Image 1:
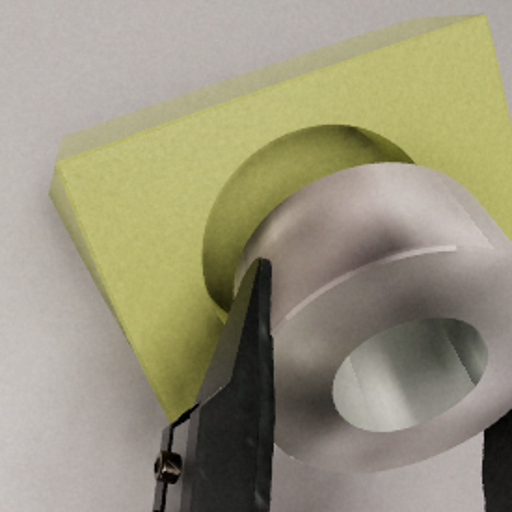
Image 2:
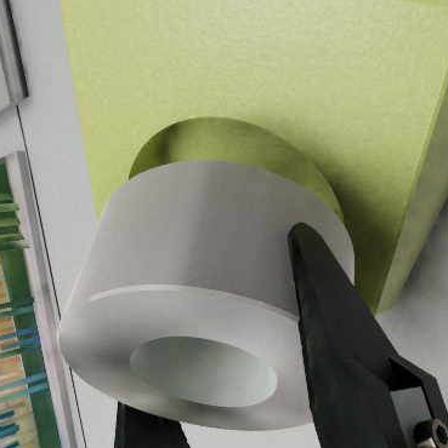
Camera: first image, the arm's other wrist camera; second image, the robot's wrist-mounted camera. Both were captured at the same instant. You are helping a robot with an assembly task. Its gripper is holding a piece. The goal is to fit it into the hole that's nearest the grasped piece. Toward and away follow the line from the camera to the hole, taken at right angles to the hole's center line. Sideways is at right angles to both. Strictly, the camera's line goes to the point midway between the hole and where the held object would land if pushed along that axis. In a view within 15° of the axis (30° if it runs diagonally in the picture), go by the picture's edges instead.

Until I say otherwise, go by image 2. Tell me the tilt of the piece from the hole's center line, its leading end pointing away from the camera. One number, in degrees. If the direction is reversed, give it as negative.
-6
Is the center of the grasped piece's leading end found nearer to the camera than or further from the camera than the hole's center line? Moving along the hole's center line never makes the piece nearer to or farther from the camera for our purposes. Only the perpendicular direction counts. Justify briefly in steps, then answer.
Image 2: leading end at [225, 258], hole at [230, 231]
Image 1: leading end at [368, 280], hole at [327, 250]
Let g be the gap along the axis, d the offset away from image 2's camera, and s the offset to the right in image 2
s ≈ 2.7 mm
In image 2 it looks 6.4 mm out along the axis: 0.64 g + 0.77 d - 0.01 s = 6.4
In image 1 it looks 11.9 mm out along the axis: 0.47 g - 0.72 d + 0.51 s = 11.9
Solving: g = 15.5 mm, d = -4.5 mm
Answer: Nearer
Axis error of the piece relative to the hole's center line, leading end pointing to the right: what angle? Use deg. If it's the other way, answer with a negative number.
-17
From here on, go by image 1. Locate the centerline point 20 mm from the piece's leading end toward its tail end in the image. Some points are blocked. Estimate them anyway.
[393, 336]
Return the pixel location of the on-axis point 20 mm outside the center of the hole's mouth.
[360, 276]
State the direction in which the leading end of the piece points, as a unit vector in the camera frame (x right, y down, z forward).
[-0.21, -0.38, 0.90]
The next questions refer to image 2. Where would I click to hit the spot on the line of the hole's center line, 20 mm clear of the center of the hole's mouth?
[201, 274]
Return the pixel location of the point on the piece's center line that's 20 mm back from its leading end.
[212, 326]
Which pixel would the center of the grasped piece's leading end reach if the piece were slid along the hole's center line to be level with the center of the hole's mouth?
[246, 226]
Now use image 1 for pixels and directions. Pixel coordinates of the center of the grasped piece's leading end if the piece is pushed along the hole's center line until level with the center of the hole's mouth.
[342, 260]
